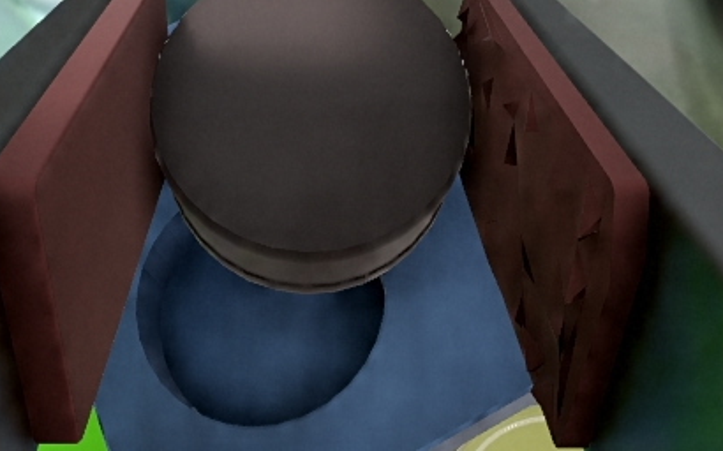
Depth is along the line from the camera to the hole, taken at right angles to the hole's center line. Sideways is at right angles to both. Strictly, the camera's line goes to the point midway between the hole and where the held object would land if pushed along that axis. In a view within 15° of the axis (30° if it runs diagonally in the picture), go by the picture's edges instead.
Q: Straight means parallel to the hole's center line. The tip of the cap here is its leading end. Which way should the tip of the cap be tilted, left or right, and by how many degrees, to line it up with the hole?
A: Right, 3 degrees
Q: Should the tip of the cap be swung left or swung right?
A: It should be swung right.
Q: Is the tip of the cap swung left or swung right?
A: It's swung left.
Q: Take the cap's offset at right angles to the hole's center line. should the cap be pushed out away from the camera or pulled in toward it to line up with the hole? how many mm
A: pulled in toward the camera, 7.4 mm
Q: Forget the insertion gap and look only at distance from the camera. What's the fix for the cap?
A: Move it toward the camera.
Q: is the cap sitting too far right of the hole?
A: yes
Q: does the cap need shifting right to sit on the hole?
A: no
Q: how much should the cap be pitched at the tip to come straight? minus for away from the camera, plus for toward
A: +10°
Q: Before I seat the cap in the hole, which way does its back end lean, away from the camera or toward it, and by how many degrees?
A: Toward the camera, by 10 degrees.
